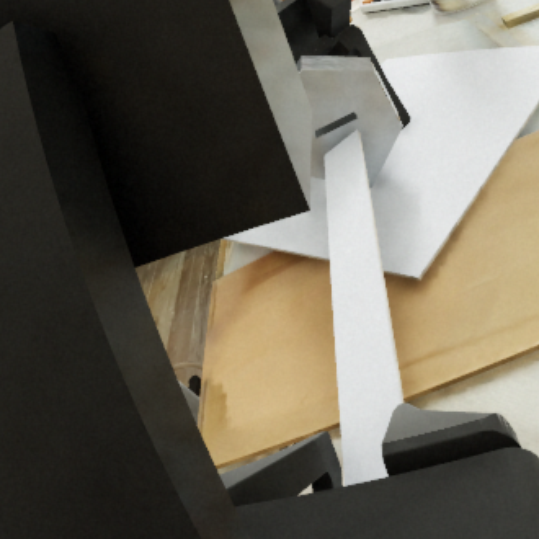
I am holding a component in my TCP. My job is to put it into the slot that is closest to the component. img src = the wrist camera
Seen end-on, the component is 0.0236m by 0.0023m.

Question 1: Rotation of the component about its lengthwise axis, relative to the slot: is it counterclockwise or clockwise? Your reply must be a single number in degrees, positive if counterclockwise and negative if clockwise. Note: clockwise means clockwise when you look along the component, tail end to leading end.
15
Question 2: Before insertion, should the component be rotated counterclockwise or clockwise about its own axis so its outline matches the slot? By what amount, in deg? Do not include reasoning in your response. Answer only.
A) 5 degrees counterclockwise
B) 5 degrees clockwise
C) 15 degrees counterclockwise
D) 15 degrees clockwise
D
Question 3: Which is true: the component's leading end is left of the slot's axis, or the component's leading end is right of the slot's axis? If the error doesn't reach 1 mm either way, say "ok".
right
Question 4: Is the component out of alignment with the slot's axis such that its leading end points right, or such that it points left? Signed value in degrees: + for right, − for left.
1
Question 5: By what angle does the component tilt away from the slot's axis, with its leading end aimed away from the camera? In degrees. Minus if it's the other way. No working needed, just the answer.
-1
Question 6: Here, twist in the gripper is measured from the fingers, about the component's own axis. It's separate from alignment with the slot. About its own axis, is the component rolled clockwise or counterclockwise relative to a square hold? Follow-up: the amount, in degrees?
25 degrees counterclockwise
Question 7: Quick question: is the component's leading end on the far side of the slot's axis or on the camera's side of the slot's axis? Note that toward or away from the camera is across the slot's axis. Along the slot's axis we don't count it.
far side
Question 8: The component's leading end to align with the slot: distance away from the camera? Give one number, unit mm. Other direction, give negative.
-10.3
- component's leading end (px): (341, 143)
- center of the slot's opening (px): (334, 125)
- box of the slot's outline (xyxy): [311, 111, 358, 138]
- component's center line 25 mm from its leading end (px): (344, 167)
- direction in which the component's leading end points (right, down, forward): [-0.09, -0.72, 0.69]
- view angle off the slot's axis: 26 degrees
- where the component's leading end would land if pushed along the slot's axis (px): (341, 141)
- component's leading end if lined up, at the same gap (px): (335, 127)
